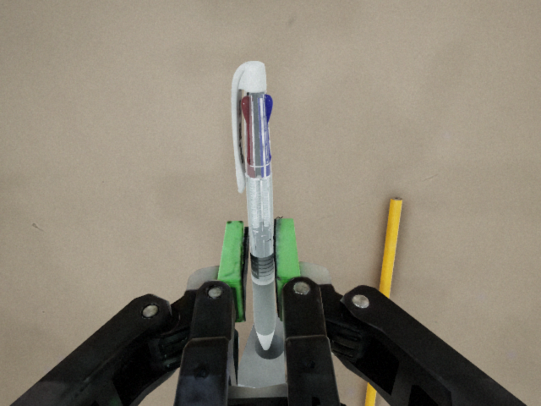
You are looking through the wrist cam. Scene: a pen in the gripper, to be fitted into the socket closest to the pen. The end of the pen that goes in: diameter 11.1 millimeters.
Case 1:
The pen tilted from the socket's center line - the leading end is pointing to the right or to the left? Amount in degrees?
Right, 1°
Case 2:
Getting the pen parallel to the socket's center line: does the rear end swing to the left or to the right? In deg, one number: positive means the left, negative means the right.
-1
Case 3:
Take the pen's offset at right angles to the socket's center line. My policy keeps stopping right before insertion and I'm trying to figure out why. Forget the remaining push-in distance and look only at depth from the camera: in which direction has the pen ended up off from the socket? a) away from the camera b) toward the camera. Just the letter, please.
b
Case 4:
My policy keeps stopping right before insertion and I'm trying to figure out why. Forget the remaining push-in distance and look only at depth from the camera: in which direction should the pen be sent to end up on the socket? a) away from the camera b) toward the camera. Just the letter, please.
a
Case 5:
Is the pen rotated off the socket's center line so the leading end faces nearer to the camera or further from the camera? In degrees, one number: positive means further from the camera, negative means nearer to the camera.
0
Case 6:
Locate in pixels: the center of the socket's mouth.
[269, 346]
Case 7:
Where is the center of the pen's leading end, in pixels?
[266, 347]
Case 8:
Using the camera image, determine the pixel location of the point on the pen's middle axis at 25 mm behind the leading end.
[264, 315]
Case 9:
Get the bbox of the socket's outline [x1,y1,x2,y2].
[254, 333, 284, 359]
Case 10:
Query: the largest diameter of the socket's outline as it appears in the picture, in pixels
30 px
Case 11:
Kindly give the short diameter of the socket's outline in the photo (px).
26 px
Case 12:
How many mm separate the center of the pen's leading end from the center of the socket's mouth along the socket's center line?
1.0 mm
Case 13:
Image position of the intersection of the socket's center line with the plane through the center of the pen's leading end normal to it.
[269, 344]
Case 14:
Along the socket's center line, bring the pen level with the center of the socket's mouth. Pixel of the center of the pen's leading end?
[266, 349]
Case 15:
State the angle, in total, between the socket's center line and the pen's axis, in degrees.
1°
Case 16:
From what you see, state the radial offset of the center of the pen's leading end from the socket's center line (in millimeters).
2.6 mm
